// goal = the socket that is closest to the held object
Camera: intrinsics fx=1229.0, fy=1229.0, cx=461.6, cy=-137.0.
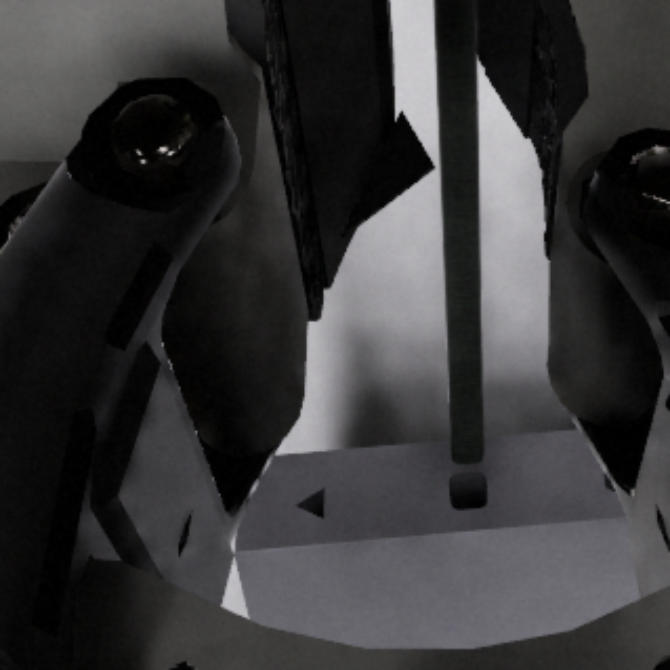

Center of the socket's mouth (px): (468, 490)
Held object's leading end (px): (467, 450)
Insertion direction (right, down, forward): [0.03, 0.84, 0.54]
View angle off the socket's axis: 30 degrees
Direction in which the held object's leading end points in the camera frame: [0.02, 0.79, 0.61]
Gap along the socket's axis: 0.6 mm
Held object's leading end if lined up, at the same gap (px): (468, 488)
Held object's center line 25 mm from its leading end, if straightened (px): (463, 355)
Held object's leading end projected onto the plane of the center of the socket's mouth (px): (467, 452)
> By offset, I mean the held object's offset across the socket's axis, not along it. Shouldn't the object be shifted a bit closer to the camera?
Yes
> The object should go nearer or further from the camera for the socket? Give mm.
Nearer, 6.4 mm.
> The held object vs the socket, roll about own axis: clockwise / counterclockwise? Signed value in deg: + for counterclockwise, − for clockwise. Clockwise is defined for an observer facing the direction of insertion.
-3
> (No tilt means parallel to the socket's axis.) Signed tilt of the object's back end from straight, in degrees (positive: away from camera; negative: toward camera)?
-5°
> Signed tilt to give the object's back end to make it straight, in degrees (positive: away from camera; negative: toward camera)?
+5°
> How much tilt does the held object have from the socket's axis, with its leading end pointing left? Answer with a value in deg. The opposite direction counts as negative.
0
